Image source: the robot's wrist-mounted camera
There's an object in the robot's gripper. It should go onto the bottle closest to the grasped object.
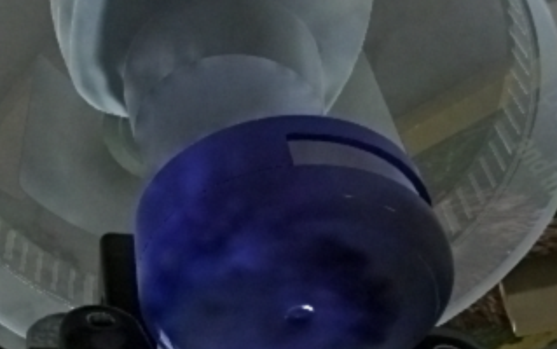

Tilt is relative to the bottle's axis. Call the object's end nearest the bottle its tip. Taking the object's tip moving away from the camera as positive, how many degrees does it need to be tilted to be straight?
4°

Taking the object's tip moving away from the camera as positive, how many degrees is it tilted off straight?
-4°

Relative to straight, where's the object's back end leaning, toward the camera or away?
It's leaning away from the camera.

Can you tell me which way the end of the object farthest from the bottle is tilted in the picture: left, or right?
Right

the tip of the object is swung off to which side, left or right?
left

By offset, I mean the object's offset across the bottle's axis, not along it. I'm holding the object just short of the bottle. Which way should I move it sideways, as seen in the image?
Left.
